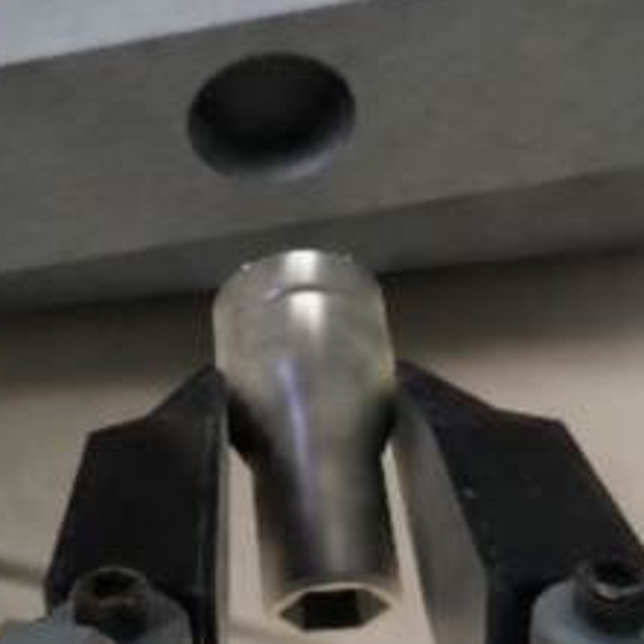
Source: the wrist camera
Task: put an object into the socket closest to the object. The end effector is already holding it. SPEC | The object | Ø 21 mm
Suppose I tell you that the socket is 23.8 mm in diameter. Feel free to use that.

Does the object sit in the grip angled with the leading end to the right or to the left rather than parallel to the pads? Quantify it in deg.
left, 2.7 degrees
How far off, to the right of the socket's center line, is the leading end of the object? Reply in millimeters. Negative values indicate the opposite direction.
0.0
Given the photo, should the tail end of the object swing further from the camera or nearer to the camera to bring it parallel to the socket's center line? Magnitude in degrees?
nearer, 1.6 degrees
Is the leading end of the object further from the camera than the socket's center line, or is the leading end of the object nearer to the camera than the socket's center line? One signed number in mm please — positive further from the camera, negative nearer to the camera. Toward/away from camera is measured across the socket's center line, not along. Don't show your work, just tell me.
3.5
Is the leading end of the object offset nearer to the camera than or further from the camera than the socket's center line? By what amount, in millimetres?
further, 3.5 mm
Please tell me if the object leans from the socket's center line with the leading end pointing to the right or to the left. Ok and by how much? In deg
right, 0.9 degrees
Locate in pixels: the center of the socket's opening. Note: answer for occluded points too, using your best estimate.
[271, 122]
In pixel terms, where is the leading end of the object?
[296, 294]
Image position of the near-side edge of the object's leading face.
[288, 242]
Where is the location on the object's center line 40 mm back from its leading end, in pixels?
[331, 592]
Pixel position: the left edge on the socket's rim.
[187, 134]
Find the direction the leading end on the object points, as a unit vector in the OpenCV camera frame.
[-0.06, -0.79, 0.61]
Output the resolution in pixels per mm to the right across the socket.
7.1
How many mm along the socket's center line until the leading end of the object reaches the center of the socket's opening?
29.1 mm
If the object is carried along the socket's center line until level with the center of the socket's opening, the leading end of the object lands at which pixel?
[274, 140]
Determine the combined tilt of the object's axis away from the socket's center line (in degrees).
1.8 degrees
